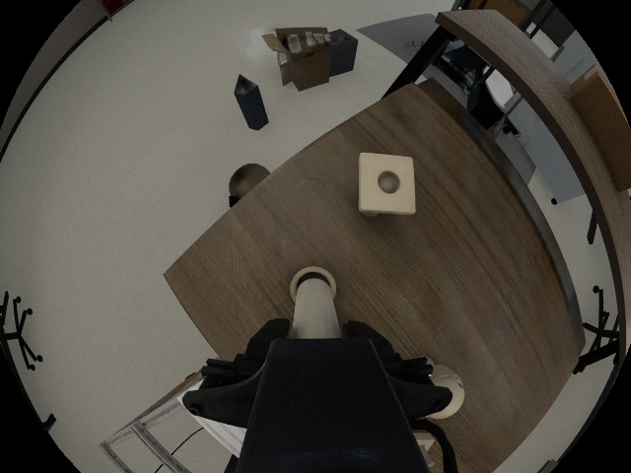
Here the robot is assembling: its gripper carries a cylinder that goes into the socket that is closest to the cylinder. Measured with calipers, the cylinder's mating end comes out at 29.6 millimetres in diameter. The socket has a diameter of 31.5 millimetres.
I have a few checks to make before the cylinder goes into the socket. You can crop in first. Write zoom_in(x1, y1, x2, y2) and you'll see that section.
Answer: zoom_in(260, 230, 380, 350)
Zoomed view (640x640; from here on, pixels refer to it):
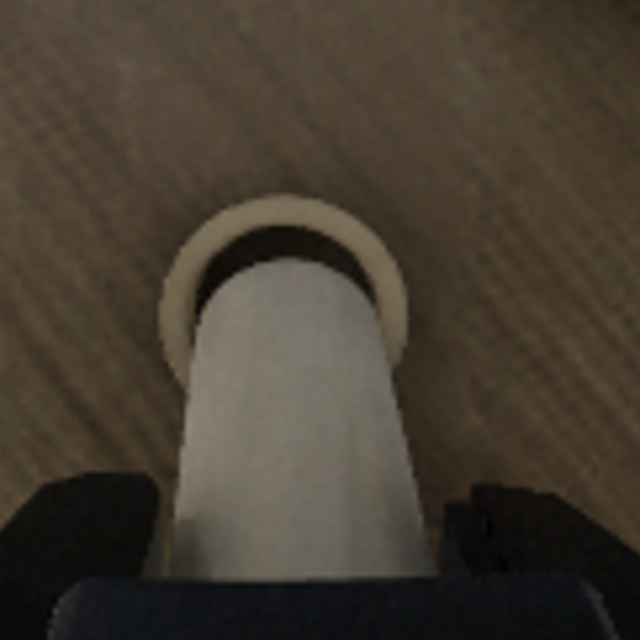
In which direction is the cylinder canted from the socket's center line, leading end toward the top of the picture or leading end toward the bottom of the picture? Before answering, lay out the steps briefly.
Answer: Leading end at (288, 344)
50 mm back along its center line: (304, 506)
If it were straight, that would be at (287, 386)
The difference has a component of 123.2 px toward the bottom of the picture
At about 7.95 px/mm, that's 123.2 / 7.95 = 15.5 mm
Its tail end leans asin(15.5 / 50) = 18° that way, so its leading end points toward the top of the picture
So: Up
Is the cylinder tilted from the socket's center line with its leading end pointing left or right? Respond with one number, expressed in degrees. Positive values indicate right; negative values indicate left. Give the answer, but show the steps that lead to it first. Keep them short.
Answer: Leading end at (288, 344)
50 mm back along its center line: (304, 506)
If it were straight, that would be at (287, 386)
The difference has a component of 17.3 px right
At about 8.32 px/mm, that's 17.3 / 8.32 = 2.1 mm
Its tail end leans asin(2.1 / 50) = 2° that way, so its leading end points left
So: -2
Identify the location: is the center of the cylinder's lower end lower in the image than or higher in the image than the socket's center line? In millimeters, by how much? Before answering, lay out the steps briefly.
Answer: Leading end at (288, 344), socket at (283, 319)
Gap along the axis ≈ 8.1 mm
Pushed straight in, it lands at (288, 339)
Its miss has a component of 20.0 px toward the bottom of the picture
Scale that way ≈ 5.91 px/mm
Offset = 20.0 / 5.91 = 3.4 mm
So: 3.4 mm lower
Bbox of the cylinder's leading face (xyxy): [196, 259, 380, 423]
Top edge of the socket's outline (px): (283, 222)
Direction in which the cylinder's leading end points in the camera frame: [-0.05, -0.17, 0.98]
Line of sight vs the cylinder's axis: 24°
